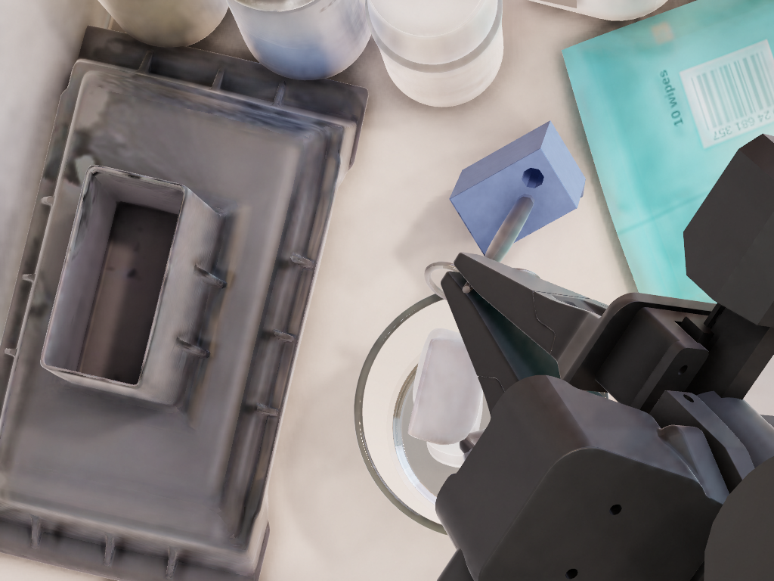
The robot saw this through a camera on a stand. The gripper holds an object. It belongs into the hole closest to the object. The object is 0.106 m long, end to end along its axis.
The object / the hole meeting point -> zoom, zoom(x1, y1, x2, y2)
zoom(470, 150, 570, 250)
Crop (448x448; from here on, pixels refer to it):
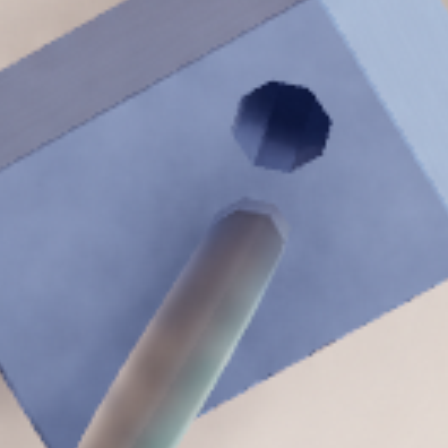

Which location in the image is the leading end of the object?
(250, 233)

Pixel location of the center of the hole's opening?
(282, 126)

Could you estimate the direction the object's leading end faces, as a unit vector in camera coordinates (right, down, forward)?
[0.20, -0.26, 0.94]

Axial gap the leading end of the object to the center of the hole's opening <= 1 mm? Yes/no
no

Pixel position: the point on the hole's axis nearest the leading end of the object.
(276, 142)

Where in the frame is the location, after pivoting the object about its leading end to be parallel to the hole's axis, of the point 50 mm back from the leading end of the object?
(179, 437)

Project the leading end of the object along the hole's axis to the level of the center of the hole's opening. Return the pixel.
(256, 217)

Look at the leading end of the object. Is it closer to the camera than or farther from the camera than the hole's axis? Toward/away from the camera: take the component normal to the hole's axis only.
farther

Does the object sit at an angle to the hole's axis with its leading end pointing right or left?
right

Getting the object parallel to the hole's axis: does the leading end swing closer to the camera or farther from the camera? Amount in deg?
closer, 1°

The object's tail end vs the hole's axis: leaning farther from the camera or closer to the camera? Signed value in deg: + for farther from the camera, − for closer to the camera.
-1

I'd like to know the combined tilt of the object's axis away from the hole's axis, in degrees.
4°
